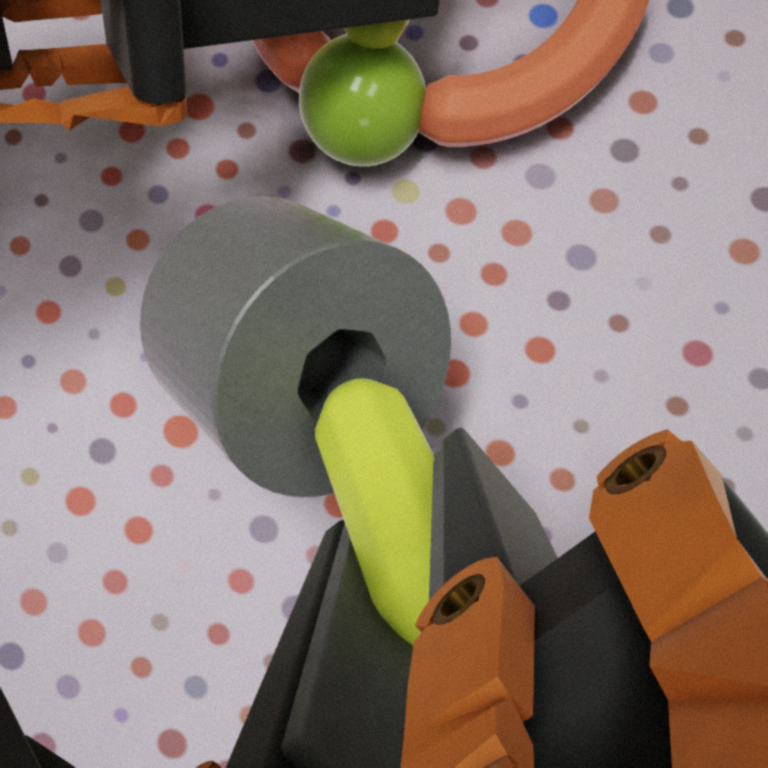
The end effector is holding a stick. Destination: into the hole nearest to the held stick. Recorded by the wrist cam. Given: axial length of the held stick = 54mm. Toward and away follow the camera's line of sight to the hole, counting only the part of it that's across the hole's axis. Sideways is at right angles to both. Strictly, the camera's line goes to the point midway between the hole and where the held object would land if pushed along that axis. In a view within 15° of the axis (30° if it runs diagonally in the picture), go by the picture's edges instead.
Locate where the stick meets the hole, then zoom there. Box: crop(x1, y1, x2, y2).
crop(280, 160, 710, 590)
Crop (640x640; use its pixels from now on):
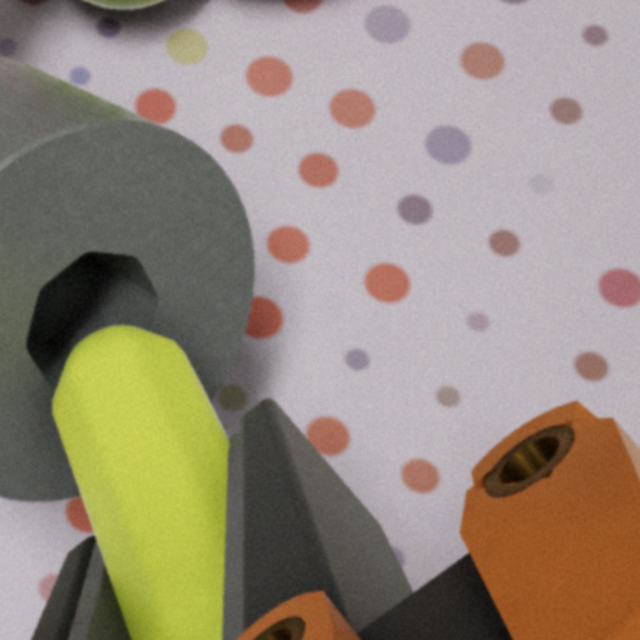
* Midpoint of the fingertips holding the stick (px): (223, 553)

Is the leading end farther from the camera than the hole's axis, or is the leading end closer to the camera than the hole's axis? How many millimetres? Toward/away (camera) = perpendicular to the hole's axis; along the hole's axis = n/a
3.9 mm farther
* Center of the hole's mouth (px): (94, 322)
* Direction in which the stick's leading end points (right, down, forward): [-0.28, -0.59, 0.76]

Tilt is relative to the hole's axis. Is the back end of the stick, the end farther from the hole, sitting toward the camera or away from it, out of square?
Toward the camera

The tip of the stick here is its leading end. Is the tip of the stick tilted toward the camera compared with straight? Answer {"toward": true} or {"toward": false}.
{"toward": false}

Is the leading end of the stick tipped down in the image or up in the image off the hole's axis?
Up

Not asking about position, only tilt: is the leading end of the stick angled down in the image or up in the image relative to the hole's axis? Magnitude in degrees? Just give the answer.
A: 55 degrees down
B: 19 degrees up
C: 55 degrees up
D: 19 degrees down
B

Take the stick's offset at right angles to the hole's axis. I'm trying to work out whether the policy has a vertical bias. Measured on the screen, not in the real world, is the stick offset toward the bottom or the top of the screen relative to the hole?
Bottom
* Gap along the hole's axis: 2.9 mm
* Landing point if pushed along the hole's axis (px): (100, 353)
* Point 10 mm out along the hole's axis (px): (135, 351)
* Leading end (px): (111, 362)
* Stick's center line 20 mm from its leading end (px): (155, 465)
